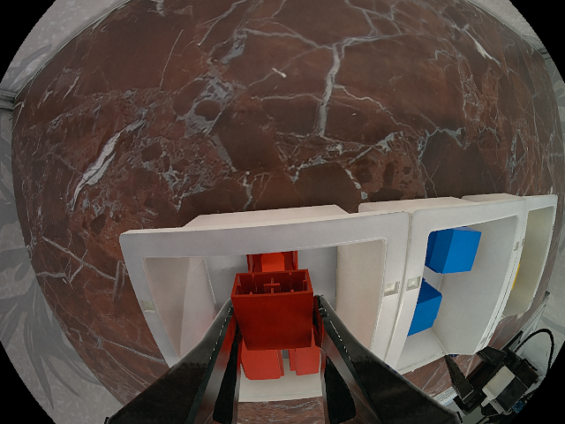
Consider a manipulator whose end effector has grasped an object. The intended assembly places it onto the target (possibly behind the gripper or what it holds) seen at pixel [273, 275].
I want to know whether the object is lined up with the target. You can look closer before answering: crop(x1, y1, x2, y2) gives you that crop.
crop(190, 190, 360, 360)
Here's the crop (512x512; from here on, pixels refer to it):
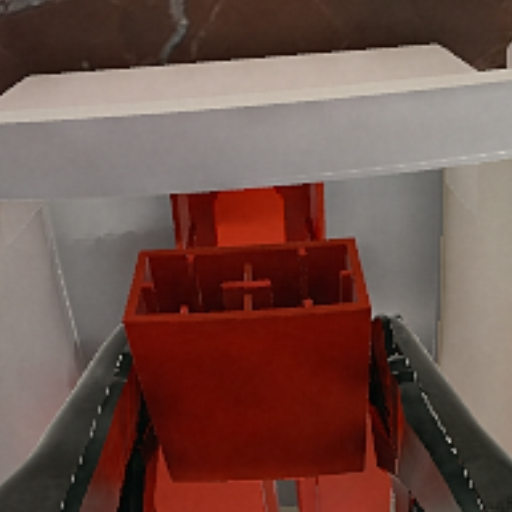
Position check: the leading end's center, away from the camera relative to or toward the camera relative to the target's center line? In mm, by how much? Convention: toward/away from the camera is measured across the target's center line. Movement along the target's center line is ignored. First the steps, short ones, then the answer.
Leading end at (256, 337), target at (251, 255)
Gap along the axis ≈ 34.9 mm
Pushed straight on, it lands at (252, 244)
Its miss has a component of 11.1 px toward the camera
Scale that way ≈ 4.17 px/mm
Offset = 11.1 / 4.17 = 2.7 mm
Answer: toward, 2.7 mm
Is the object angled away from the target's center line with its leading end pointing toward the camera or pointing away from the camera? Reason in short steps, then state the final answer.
If it were straight, the object would be seen about 35° from end-on
It's seen about 45° from end-on
Its tail end leans 45 - 35 = 10° away from the camera, so its leading end points toward the camera
Answer: toward
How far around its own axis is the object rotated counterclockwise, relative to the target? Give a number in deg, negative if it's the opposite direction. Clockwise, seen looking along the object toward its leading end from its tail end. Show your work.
Across its leading end, its midline runs from (159, 341) to (354, 329)
Matched to the target, that would run from (159, 340) to (354, 330)
So it's rolled about 1° counterclockwise
Answer: +1
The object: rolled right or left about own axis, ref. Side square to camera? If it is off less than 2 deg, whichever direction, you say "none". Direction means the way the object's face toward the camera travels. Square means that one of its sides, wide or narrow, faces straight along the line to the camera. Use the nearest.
left
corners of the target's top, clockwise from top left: (163, 153), (323, 142), (330, 341), (189, 350)
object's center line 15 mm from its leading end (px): (257, 407)
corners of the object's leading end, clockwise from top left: (138, 249), (355, 236), (353, 402), (178, 413)
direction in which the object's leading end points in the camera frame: [-0.04, -0.35, 0.94]
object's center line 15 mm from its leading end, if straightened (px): (259, 395)
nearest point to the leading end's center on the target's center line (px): (255, 350)
